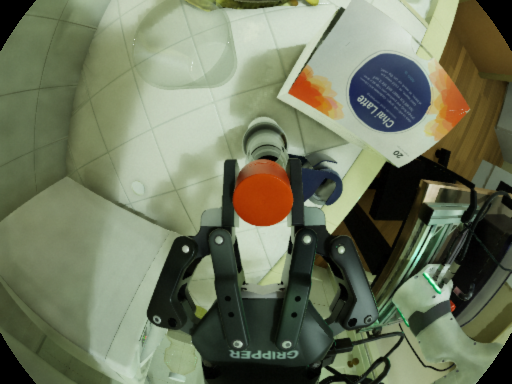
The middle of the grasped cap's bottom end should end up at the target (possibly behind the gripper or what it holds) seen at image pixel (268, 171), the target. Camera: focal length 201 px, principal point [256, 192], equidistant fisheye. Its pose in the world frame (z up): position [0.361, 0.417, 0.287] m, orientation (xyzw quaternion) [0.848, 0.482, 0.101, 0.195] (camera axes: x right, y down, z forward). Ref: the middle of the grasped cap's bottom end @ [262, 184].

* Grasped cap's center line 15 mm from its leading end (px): [262, 195]
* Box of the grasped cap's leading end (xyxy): [236, 159, 288, 206]
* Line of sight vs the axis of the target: 20°
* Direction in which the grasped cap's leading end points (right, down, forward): [0.03, -0.46, 0.89]
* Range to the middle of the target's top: 12.7 cm
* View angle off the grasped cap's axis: 25°
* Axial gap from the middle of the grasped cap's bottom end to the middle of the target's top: 7.5 mm
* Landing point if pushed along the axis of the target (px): [262, 179]
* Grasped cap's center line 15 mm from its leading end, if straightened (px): [263, 194]
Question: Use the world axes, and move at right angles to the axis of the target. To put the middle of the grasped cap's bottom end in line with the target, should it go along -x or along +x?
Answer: -x
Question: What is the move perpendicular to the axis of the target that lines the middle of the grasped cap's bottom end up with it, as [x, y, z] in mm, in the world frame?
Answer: [-2.8, 5.9, 0.0]
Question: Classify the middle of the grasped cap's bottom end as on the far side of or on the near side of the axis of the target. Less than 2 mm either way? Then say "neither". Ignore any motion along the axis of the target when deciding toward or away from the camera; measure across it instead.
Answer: Far side
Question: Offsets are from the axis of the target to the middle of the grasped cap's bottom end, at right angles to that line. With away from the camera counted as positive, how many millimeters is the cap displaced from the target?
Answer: 5.1 mm
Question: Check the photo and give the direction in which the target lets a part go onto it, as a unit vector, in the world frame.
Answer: [0.00, 0.00, -1.00]
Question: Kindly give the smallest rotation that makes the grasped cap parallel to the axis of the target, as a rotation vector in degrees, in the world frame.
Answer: [-2, -1, 0]
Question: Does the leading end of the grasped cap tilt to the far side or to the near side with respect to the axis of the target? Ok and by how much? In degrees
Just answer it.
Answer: 2° to the near side
